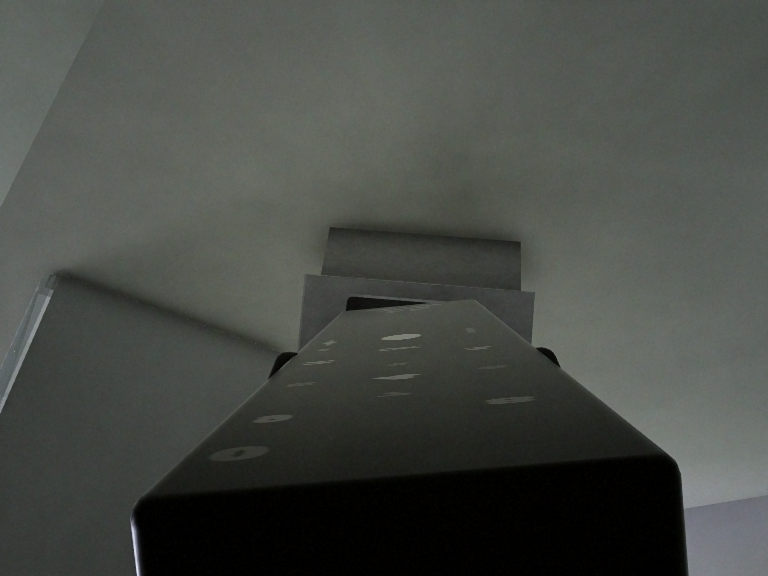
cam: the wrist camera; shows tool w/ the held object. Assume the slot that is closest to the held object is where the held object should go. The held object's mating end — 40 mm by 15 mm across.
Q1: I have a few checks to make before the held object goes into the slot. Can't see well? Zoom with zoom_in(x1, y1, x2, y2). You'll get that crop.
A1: zoom_in(240, 160, 580, 500)
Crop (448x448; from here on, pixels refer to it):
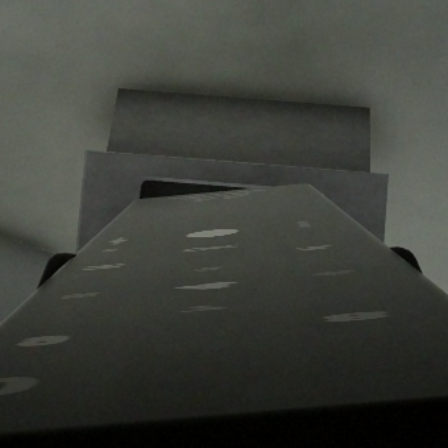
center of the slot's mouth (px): [225, 223]
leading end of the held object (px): [224, 224]
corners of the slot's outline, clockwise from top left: [134, 175], [324, 190], [318, 273], [127, 256]
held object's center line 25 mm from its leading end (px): [224, 240]
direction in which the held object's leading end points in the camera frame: [0.04, -0.06, 1.00]
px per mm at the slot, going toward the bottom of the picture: 4.3
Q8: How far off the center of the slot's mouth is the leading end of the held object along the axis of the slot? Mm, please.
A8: Hard to tell from nearly end-on: about 2 to 24 mm. A look from the side would settle it.
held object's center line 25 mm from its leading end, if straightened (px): [222, 222]
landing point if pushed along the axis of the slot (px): [225, 225]
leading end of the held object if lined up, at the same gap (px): [225, 223]
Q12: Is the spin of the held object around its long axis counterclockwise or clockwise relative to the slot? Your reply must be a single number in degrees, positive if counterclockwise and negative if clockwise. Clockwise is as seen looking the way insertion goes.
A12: 10
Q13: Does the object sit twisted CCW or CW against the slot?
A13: It sits twisted 10° CCW.
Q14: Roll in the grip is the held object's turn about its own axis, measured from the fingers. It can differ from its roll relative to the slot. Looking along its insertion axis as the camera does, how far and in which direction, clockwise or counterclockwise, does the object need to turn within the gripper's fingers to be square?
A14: It needs to turn 5° clockwise in the fingers.
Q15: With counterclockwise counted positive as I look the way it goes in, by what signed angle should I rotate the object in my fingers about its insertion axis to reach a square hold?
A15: -5°
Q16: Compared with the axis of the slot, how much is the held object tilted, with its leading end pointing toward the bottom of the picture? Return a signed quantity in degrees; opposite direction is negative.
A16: -8
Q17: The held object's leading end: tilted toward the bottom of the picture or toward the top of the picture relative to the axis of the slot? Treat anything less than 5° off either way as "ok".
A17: up
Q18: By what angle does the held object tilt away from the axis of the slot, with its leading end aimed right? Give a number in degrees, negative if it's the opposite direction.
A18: -1
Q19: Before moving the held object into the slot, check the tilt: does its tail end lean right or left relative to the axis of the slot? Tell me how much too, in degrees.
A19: 1° right
